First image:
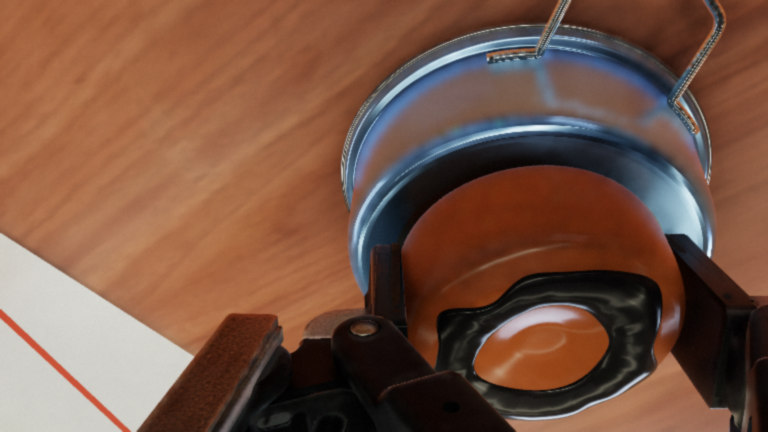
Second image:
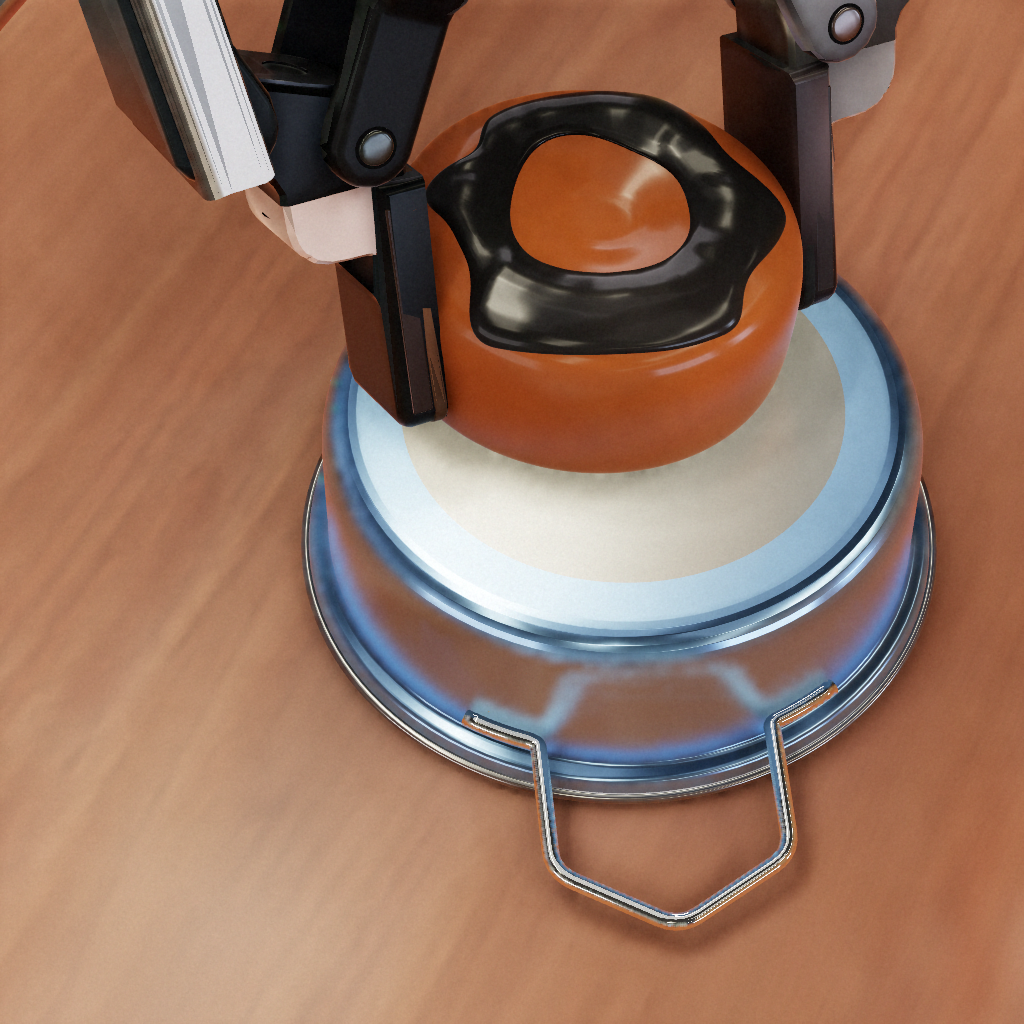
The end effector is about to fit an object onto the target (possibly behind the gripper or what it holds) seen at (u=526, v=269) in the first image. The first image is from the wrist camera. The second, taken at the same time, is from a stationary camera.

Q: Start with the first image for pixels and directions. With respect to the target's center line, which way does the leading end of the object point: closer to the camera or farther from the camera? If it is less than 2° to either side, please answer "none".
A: none

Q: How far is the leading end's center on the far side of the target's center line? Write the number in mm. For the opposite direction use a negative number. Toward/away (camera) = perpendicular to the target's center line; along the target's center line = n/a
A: -9.8

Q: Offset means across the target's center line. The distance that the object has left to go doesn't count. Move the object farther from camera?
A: Yes

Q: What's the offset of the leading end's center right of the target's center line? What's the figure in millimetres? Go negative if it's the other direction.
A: -0.1

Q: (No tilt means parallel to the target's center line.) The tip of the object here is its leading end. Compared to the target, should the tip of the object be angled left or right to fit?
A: Right.

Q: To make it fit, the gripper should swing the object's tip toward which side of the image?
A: Right
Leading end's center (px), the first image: [525, 261]
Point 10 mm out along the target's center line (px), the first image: [528, 301]
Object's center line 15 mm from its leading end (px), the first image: [536, 311]
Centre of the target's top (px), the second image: [622, 402]
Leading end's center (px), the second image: [583, 332]
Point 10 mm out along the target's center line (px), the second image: [624, 358]
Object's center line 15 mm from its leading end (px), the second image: [593, 258]
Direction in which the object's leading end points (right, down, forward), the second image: [-0.07, 0.65, 0.76]
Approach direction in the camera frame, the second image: [0.01, 0.61, 0.80]
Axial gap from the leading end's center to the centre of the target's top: 6.5 mm
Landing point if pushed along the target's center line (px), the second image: [583, 360]
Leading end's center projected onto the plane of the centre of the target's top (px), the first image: [523, 241]
